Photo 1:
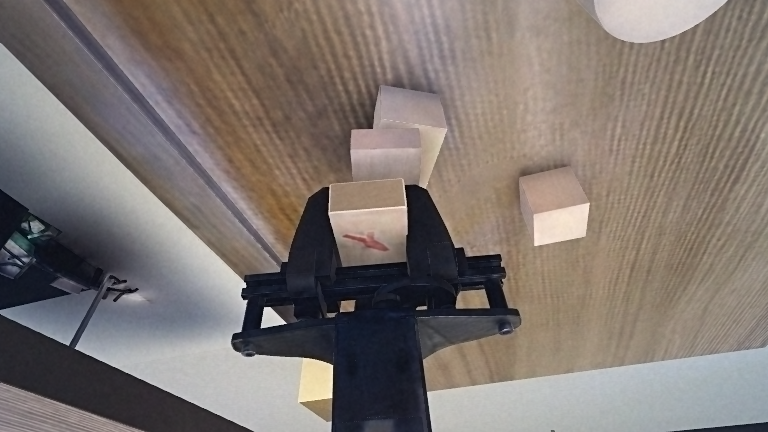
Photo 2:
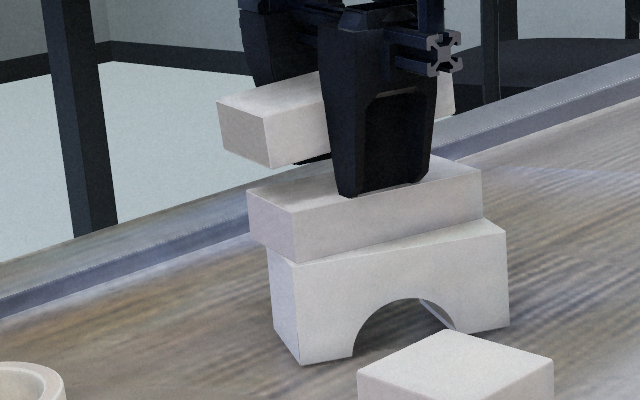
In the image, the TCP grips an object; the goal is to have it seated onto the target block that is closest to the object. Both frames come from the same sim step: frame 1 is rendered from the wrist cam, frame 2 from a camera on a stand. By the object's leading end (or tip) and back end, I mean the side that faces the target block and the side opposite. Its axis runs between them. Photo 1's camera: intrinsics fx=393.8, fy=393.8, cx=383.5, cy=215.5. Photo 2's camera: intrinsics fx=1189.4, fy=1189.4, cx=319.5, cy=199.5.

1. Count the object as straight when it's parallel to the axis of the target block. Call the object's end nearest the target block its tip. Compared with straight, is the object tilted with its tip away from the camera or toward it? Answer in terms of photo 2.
It's tilted with its tip away from the camera.
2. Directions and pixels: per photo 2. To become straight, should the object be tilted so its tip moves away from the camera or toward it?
It should be tilted so its tip moves toward the camera.
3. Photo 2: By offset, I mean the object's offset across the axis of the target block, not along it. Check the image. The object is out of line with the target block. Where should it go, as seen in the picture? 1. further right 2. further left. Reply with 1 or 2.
1
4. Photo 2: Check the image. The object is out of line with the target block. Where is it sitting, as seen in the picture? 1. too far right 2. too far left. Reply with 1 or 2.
2
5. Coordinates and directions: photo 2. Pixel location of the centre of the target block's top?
[363, 179]
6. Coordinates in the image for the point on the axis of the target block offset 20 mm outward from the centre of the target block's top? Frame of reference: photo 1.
[387, 234]
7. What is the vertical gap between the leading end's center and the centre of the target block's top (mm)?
13.2 mm
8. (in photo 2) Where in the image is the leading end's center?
[340, 132]
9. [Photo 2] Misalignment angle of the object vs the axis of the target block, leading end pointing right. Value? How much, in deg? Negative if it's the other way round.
3
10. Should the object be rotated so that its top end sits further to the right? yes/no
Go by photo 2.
yes
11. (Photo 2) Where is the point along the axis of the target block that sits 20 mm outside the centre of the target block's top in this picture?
[359, 110]
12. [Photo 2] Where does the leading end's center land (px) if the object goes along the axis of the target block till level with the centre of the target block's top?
[343, 176]
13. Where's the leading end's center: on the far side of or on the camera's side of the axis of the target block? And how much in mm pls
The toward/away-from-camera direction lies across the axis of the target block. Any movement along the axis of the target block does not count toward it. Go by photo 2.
Far side, 4.4 mm
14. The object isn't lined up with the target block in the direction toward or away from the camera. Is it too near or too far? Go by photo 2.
Too far
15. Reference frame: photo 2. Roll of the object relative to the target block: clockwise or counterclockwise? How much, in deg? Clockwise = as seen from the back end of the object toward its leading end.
Counterclockwise, 3°
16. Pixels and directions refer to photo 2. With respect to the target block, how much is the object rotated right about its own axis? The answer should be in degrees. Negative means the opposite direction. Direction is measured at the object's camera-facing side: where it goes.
3
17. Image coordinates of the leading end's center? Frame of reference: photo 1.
[372, 227]
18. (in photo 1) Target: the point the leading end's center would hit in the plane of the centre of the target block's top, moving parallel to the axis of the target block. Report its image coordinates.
[372, 206]
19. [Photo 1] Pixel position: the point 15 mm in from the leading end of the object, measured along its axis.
[374, 255]
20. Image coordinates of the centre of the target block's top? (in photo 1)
[386, 201]
